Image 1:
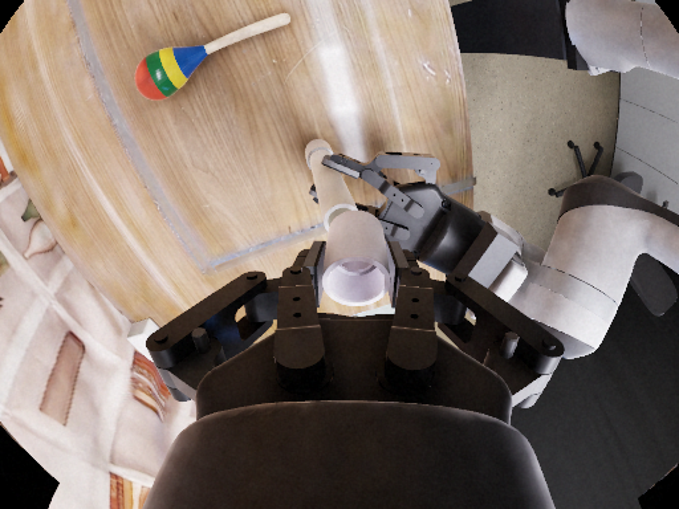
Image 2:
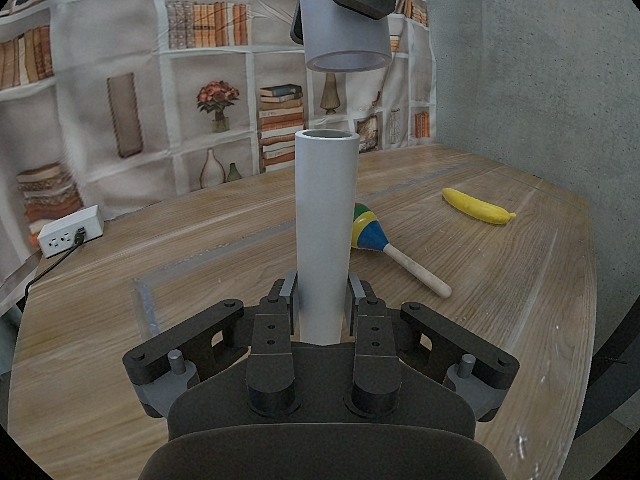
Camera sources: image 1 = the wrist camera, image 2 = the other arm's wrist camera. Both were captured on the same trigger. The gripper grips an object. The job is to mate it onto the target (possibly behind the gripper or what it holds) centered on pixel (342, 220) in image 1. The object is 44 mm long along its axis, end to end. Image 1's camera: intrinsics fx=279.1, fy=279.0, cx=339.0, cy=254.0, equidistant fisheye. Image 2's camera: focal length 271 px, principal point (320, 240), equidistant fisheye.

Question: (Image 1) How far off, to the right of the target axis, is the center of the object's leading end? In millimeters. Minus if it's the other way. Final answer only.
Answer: 5.4

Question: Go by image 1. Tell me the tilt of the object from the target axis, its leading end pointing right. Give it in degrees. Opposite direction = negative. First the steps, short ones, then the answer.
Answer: Leading end at (355, 233)
30 mm back along its center line: (356, 265)
If it were straight, that would be at (367, 264)
The difference has a component of 11.0 px left
At about 1.9 px/mm, that's 11.0 / 1.9 = 5.8 mm
Its rear end leans asin(5.8 / 30) = 11° that way, so its leading end points right
Answer: 11

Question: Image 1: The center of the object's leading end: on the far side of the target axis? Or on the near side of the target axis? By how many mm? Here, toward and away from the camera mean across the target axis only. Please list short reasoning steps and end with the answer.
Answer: Image 1: leading end at (355, 233), target at (342, 220)
Image 2: leading end at (349, 64), target at (327, 133)
Let g be the gap along the axis, d the offset away from image 1's camera, and s the offset to the right in image 1
s ≈ 5.4 mm
In image 1 it looks 10.2 mm out along the axis: 0.52 g + 0.85 d - 0.02 s = 10.2
In image 2 it looks 28.9 mm out along the axis: 0.99 g - 0.11 d - 0.12 s = 28.9
Solving: g = 29.2 mm, d = -5.7 mm
Answer: near side, 5.7 mm
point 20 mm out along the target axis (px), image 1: (347, 236)
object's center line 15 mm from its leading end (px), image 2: (345, 30)
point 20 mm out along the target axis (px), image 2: (328, 85)
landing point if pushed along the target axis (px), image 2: (346, 133)
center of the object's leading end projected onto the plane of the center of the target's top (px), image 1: (347, 211)
